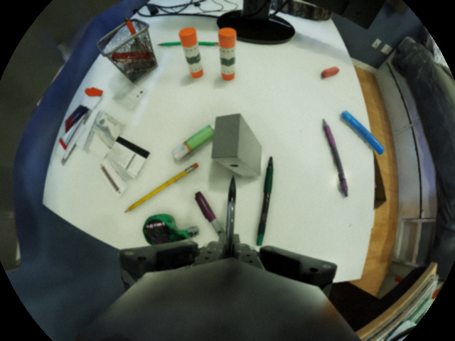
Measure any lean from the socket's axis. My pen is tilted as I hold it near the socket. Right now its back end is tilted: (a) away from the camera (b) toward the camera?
b

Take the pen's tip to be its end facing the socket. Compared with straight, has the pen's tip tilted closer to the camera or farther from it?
Farther from the camera.
